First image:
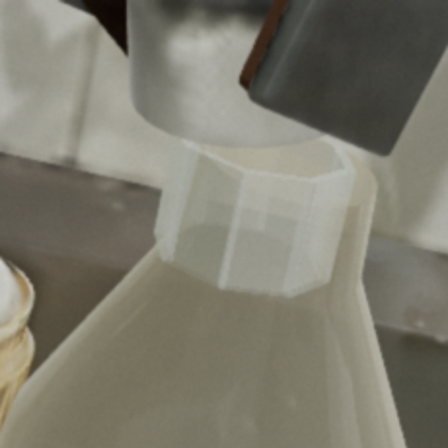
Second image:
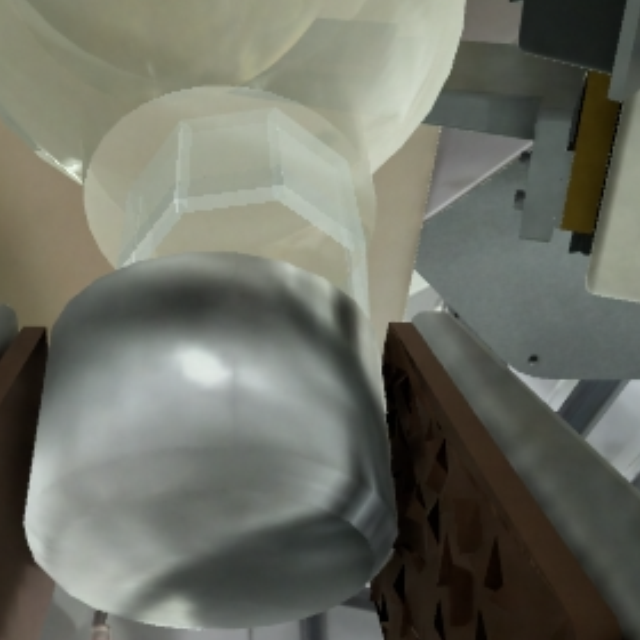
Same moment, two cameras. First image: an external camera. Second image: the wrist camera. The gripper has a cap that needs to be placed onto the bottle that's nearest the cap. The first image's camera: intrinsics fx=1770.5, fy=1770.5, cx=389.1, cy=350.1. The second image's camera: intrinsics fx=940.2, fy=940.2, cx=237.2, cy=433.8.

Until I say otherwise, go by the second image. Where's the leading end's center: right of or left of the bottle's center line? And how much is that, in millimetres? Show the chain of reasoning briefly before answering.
Leading end at (214, 367), bottle at (247, 303)
Gap along the axis ≈ 6.4 mm
Pushed straight on, it lands at (214, 327)
Its miss has a component of 33.5 px left
Scale that way ≈ 10.51 px/mm
Offset = 33.5 / 10.51 = 3.2 mm
So: left, 3.2 mm
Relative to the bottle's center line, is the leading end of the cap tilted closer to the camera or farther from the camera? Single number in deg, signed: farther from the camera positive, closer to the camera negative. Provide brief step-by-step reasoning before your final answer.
If it were straight, the cap would be seen about 38° from end-on
It's seen about 53° from end-on
Its tail end leans 53 - 38 = 15° farther from the camera, so its leading end points closer to the camera
So: -15
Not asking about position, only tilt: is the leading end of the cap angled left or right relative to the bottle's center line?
right
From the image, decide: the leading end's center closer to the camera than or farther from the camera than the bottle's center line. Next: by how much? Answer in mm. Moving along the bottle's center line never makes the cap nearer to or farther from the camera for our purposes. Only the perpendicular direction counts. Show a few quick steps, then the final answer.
The second image: leading end at (214, 367), bottle at (247, 303)
The first image: leading end at (245, 92), bottle at (266, 145)
Let g be the gap along the axis, d the offset away from the second image's camera, and s the offset to the right in the second image
s ≈ -3.2 mm
In the second image it looks 5.6 mm out along the axis: 0.56 g + 0.83 d + 0.03 s = 5.6
In the first image it looks 6.0 mm out along the axis: 0.95 g - 0.25 d - 0.2 s = 6.0
Solving: g = 6.3 mm, d = 2.6 mm
So: farther, 2.6 mm
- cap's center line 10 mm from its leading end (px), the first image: (246, 21)
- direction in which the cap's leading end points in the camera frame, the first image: [-0.05, 0.81, 0.58]
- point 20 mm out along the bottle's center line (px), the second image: (254, 446)
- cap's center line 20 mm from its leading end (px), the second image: (210, 569)
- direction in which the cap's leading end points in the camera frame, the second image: [0.00, -0.84, 0.55]
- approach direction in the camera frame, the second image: [-0.02, -0.67, 0.75]
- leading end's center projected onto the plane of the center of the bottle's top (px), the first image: (235, 138)
